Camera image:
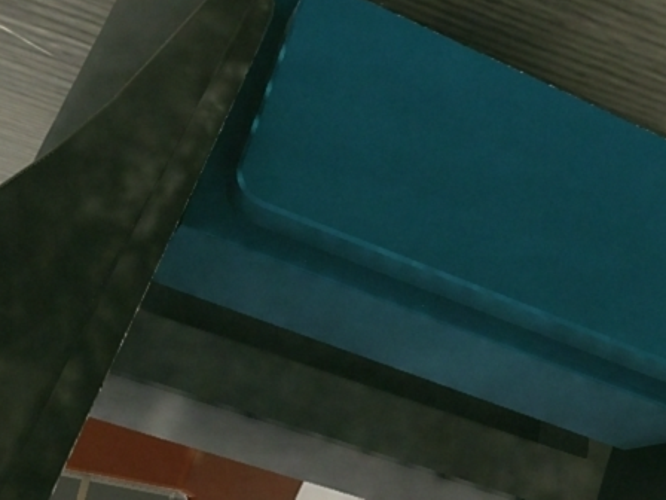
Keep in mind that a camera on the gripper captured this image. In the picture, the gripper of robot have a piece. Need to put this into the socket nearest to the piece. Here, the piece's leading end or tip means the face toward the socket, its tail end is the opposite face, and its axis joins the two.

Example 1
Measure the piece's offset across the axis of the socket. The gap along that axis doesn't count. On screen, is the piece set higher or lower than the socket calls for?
lower

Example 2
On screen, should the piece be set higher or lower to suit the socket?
higher

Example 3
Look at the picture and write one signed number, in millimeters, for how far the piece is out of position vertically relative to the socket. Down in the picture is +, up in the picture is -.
+2 mm

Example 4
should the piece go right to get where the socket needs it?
yes
